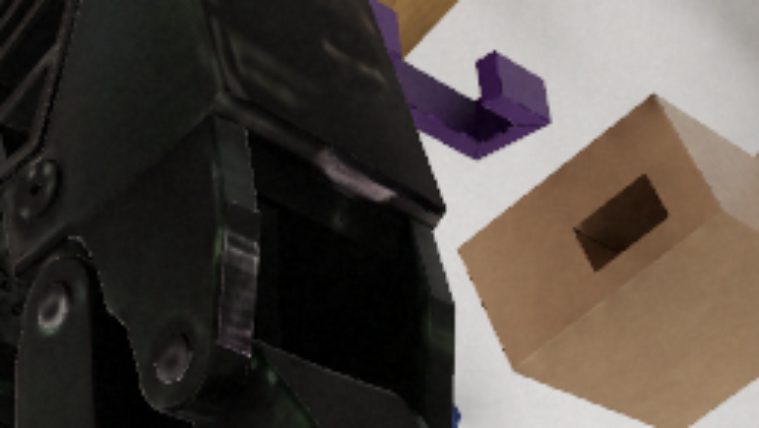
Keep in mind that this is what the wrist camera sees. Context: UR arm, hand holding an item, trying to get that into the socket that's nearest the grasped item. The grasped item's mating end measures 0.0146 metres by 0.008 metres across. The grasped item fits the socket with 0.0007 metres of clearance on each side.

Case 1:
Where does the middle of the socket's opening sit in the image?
(620, 222)
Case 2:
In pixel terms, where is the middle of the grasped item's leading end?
(510, 121)
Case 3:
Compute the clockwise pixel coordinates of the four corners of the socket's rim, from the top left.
(572, 229), (645, 172), (670, 216), (594, 273)
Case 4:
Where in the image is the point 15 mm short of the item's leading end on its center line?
(448, 85)
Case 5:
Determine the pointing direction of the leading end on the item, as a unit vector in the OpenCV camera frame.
[0.67, 0.39, 0.63]
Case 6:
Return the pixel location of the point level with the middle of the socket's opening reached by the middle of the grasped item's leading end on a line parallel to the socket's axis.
(629, 188)
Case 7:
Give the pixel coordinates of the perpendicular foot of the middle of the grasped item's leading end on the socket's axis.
(499, 158)
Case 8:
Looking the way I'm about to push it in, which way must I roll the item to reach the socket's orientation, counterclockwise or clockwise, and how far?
Counterclockwise, 15.2°.
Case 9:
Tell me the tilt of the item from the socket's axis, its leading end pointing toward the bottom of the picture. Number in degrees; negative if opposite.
0.3
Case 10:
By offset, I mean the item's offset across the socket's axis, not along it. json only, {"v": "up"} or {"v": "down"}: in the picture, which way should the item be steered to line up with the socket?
{"v": "down"}
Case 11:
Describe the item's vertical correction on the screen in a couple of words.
Move it down
